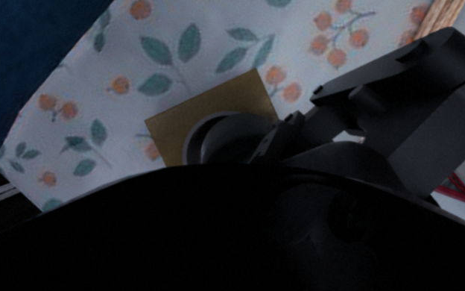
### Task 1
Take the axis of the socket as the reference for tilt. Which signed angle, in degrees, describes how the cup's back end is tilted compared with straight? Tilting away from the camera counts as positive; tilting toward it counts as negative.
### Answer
+4.0°

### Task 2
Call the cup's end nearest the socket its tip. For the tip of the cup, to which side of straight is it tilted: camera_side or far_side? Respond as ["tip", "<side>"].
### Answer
["tip", "camera_side"]

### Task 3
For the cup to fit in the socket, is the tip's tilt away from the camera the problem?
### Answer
No

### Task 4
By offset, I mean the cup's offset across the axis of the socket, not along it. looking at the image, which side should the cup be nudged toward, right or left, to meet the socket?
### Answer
left

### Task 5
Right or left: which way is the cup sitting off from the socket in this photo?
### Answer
right

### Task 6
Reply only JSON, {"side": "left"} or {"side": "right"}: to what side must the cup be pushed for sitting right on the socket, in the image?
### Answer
{"side": "left"}

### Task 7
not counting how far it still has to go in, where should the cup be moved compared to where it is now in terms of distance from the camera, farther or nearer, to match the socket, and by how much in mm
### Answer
farther, 3.7 mm

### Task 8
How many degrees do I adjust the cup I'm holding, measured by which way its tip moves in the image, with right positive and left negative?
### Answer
4.6°

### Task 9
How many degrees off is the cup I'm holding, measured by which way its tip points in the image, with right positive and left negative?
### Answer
-4.6°

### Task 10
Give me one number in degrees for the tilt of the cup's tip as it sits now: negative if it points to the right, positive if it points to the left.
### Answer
+4.6°
